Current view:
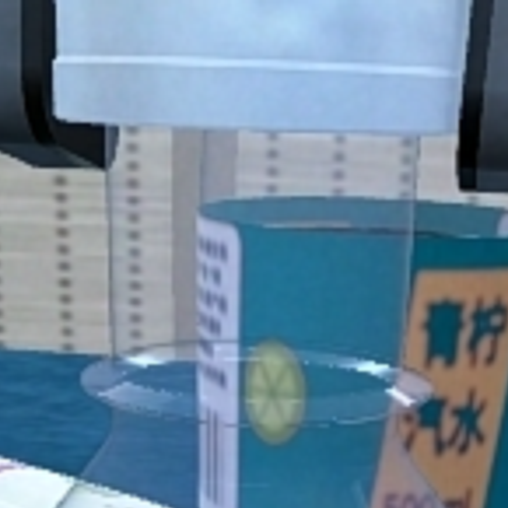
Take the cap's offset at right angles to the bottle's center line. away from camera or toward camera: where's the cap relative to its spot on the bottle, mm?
away from camera, 2 mm
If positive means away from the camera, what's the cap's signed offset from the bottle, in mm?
+2 mm
